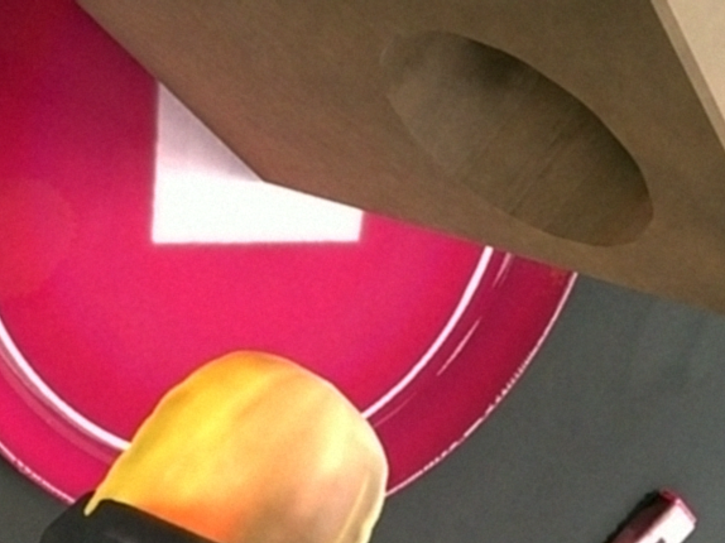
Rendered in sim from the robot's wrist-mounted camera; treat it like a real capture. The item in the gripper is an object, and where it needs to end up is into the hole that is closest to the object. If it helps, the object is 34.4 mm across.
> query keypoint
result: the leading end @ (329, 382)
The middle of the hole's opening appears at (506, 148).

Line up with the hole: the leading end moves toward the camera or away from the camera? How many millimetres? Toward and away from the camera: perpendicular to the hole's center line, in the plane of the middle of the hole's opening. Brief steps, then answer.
Leading end at (329, 382), hole at (506, 148)
Gap along the axis ≈ 34.1 mm
Pushed straight in, it lands at (497, 164)
Its miss has a component of 18.9 px away from the camera
Scale that way ≈ 3.32 px/mm
Offset = 18.9 / 3.32 = 5.7 mm
So: Toward, 5.7 mm
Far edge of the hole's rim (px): (473, 192)
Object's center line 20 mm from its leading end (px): (239, 500)
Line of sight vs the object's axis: 88°
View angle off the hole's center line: 69°
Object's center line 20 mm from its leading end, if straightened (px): (239, 500)
